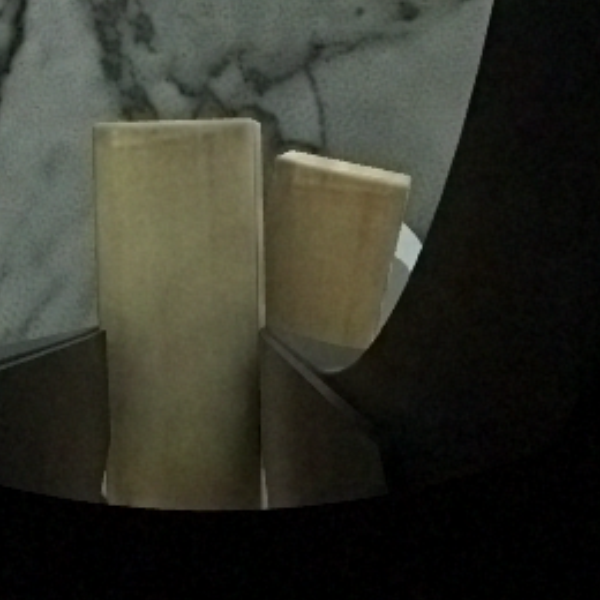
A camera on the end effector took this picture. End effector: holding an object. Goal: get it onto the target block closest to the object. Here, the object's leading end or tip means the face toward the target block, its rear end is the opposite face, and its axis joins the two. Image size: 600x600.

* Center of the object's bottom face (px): [192, 350]
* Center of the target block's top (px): [297, 367]
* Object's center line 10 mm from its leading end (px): [182, 365]
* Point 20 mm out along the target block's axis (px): [273, 407]
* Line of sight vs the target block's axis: 22°
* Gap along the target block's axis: 18.5 mm
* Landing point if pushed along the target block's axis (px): [223, 320]
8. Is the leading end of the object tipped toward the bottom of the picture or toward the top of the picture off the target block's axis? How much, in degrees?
5° down
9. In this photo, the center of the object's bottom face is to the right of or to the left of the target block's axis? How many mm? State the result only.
14.3 mm left
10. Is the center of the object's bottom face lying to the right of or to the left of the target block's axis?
Left
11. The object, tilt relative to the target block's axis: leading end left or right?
Left
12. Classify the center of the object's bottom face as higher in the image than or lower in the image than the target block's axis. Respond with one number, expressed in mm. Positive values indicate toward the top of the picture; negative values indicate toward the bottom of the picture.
8.1
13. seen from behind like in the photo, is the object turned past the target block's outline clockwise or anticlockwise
anticlockwise
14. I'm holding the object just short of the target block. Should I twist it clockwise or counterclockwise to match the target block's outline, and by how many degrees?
Clockwise, 13 degrees.
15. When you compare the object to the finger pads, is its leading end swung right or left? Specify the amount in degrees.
6° right
